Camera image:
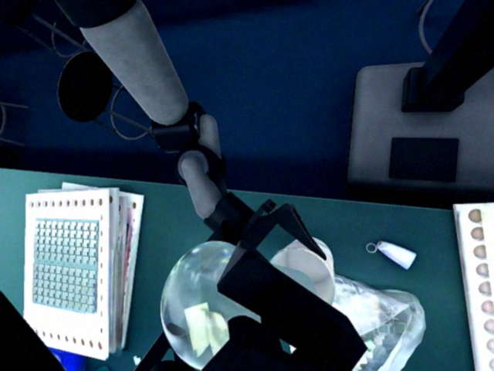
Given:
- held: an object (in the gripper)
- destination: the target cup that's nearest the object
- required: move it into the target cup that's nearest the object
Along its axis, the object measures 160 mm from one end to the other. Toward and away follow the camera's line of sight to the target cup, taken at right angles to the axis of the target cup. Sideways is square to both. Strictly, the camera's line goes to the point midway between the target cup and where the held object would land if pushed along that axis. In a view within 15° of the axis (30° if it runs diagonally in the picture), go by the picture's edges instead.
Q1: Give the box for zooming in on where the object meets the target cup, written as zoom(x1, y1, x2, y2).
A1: zoom(150, 131, 390, 371)
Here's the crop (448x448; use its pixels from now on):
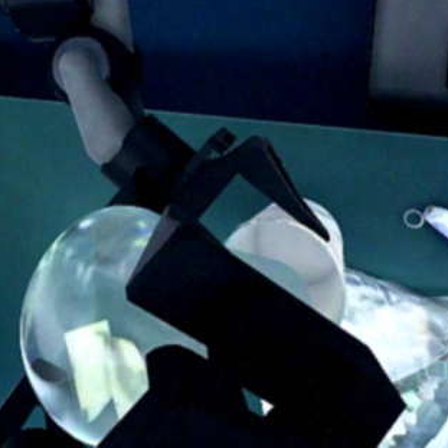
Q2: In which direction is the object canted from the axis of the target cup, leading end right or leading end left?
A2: right
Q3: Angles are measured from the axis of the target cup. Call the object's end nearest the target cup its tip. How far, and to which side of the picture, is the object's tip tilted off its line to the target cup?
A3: 22° to the right
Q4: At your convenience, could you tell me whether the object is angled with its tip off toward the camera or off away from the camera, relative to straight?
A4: Away
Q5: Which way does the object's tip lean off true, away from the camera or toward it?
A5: Away
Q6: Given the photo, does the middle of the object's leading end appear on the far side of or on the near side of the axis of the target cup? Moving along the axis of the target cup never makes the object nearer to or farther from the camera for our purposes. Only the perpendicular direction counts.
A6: far side
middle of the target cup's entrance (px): [274, 286]
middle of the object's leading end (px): [270, 305]
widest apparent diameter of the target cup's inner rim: 140 px
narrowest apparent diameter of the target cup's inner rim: 123 px
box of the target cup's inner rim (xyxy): [212, 220, 343, 353]
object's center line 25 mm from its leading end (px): [249, 307]
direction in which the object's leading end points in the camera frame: [0.59, 0.30, 0.75]
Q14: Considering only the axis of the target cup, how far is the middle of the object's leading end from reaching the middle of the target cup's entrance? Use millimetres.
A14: Hard to tell from this far: probably 15 to 49 mm. A closer look would settle it.
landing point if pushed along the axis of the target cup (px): [276, 291]
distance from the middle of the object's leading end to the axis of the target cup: 3.7 mm
